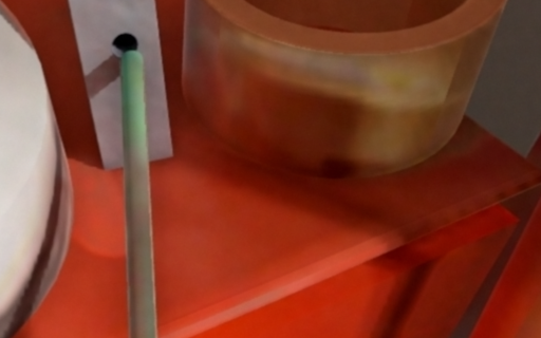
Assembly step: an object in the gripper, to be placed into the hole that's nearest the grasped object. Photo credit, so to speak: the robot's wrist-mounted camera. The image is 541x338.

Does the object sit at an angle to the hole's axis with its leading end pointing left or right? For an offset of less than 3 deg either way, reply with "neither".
Right
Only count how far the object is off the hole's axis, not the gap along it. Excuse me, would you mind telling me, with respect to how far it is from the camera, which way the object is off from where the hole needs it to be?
Too far from the camera
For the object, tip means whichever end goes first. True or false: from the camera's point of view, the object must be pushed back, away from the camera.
False
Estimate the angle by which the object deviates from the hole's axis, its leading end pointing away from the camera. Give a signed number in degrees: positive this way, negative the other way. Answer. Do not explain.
-10
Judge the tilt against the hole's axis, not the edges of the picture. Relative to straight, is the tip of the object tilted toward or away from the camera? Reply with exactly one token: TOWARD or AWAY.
TOWARD
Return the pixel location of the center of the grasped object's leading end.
[131, 59]
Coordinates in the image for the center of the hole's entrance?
[124, 45]
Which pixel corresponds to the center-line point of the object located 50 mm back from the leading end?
[137, 207]
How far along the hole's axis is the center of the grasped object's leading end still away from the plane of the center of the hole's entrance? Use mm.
2 mm
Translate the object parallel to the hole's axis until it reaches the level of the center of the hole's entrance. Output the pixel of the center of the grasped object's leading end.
[130, 54]
